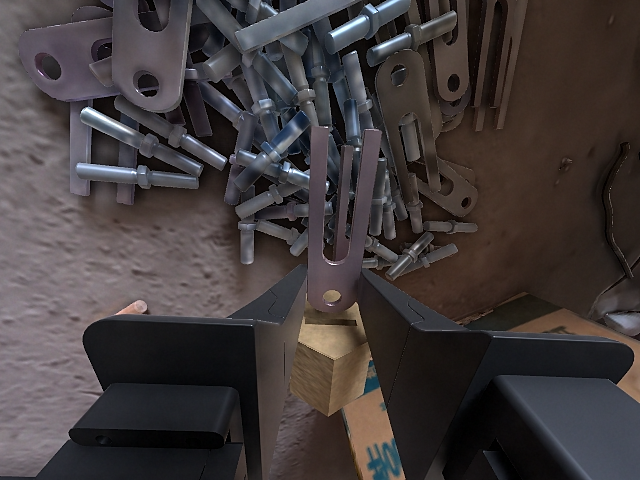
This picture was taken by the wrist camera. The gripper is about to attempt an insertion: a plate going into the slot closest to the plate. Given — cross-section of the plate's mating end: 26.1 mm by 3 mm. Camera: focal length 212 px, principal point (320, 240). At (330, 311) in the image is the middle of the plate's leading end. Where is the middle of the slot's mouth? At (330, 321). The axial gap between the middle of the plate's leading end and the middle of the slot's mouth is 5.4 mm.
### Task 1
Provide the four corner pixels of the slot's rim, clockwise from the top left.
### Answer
(305, 317), (355, 319), (357, 326), (304, 324)
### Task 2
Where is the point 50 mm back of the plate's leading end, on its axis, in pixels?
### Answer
(338, 222)
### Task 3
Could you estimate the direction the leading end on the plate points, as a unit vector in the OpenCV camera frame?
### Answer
[-0.05, 0.91, 0.40]
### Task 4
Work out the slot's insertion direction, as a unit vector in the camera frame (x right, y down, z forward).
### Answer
[-0.06, 0.94, 0.33]
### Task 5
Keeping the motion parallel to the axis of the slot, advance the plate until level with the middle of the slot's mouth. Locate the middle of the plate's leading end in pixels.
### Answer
(329, 319)
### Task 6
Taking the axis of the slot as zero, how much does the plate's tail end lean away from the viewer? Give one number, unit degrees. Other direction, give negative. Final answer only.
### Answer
-4.3
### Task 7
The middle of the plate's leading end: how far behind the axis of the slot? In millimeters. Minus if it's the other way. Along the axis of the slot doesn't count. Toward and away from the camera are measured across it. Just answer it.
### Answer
2
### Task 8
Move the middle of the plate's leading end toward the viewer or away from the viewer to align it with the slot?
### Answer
toward
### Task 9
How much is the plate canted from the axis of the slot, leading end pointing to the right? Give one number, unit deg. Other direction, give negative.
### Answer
0.2
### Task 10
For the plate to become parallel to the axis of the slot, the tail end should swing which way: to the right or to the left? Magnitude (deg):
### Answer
right, 0.2°
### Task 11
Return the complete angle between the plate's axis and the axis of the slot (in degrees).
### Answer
4.3°
